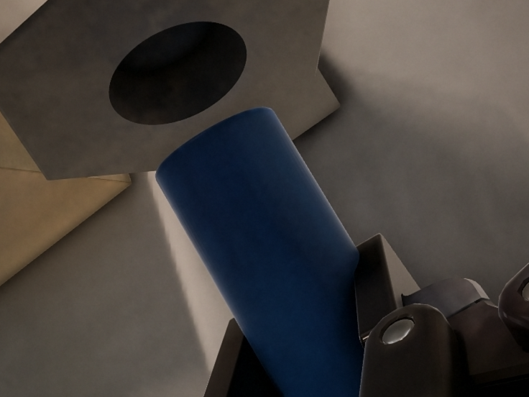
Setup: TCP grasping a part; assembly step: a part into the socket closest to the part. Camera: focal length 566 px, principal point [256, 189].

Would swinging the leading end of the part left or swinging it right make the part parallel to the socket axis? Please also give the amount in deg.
4° right

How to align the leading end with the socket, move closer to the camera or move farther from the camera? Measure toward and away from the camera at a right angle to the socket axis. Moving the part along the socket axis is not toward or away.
closer

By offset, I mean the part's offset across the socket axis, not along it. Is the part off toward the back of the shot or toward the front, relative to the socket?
Toward the back

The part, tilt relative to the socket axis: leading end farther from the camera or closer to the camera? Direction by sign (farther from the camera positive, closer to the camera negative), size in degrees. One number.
-17

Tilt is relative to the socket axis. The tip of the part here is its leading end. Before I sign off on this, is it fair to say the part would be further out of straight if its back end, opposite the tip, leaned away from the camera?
Yes
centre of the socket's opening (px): [180, 77]
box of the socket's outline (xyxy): [108, 21, 246, 124]
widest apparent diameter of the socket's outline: 147 px
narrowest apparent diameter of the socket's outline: 90 px
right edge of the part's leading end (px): [271, 108]
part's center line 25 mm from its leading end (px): [272, 244]
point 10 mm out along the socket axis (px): [198, 114]
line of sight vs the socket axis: 54°
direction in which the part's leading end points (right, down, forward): [-0.51, -0.86, 0.10]
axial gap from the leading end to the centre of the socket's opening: 13.4 mm
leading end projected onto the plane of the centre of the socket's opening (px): [189, 94]
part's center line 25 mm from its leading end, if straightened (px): [263, 242]
